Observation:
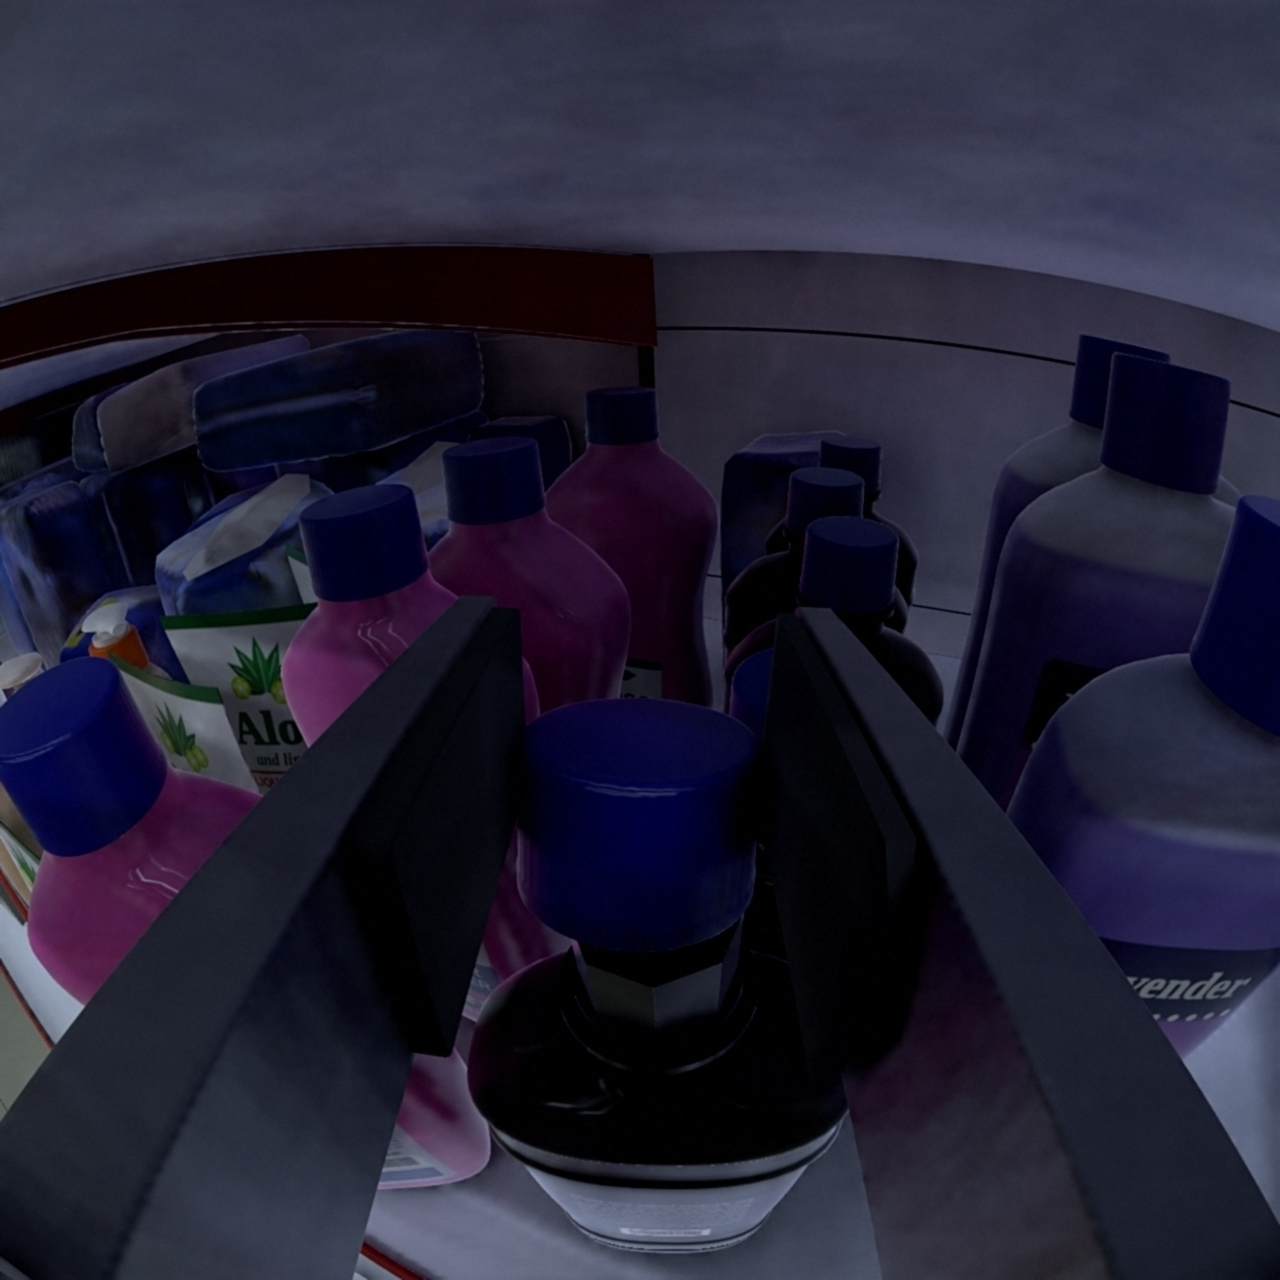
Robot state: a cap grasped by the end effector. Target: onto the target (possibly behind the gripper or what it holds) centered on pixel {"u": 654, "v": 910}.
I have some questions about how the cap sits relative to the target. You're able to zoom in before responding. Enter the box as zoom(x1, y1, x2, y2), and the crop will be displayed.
zoom(420, 580, 870, 1030)
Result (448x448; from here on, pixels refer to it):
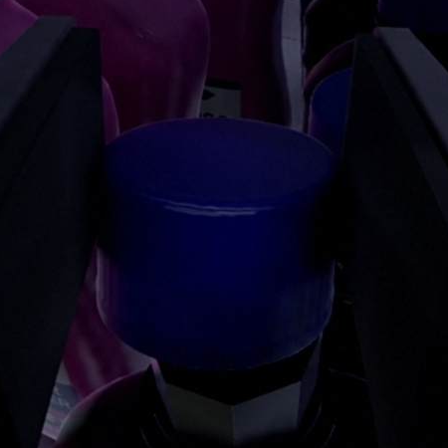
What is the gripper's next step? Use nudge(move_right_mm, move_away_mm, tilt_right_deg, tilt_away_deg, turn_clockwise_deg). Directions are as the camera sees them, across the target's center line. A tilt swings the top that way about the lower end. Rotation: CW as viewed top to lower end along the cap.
nudge(2.1, 0.3, -5, -16, 0)
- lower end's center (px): (214, 296)
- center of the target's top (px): (233, 329)
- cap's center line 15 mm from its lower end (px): (218, 186)
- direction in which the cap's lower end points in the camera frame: [-0.03, 0.97, 0.23]
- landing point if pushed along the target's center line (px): (217, 332)
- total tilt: 17°
